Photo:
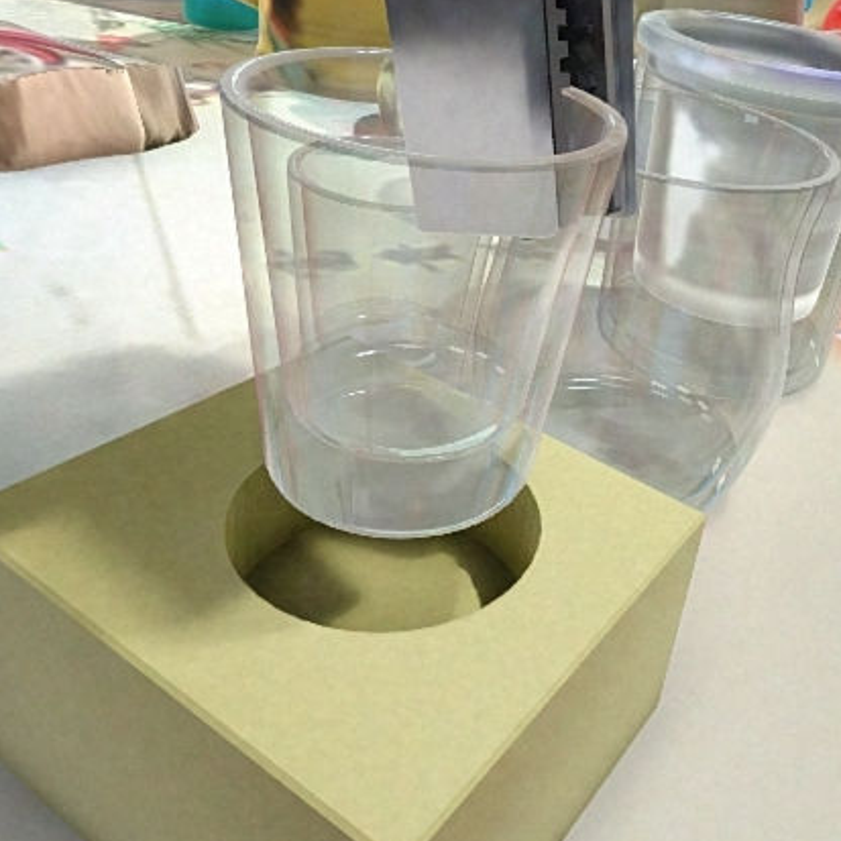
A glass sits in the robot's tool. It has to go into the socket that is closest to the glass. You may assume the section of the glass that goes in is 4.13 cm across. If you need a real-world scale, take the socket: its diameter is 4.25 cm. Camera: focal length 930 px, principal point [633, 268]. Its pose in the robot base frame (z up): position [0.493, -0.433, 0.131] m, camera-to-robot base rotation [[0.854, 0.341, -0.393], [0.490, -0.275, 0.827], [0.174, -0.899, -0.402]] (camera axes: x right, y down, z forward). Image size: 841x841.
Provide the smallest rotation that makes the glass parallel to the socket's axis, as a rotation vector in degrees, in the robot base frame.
[0, 0, 0]
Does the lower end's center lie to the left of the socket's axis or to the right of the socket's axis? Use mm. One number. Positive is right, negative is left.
1.1
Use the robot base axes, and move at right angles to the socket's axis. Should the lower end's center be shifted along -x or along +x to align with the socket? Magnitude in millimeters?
+x, 4.9 mm
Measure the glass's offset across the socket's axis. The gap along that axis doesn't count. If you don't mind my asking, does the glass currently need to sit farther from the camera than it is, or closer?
closer
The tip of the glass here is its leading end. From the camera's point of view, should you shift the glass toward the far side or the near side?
The near side
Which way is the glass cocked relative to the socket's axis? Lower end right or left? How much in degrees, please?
0°
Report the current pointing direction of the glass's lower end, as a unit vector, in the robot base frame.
[0.00, 0.00, -1.00]
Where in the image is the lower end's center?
[403, 455]
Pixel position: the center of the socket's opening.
[390, 514]
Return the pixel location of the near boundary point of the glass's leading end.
[396, 543]
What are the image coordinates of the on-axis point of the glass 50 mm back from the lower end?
[431, 129]
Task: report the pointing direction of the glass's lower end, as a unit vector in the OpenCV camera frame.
[-0.17, 0.90, 0.40]
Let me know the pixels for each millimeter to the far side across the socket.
4.8
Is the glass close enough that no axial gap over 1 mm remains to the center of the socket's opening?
no
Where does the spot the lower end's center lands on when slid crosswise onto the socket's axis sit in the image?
[391, 494]
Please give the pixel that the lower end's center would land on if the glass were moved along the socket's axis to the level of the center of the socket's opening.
[401, 474]
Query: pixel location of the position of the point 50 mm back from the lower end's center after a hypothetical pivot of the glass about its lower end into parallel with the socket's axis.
[432, 129]
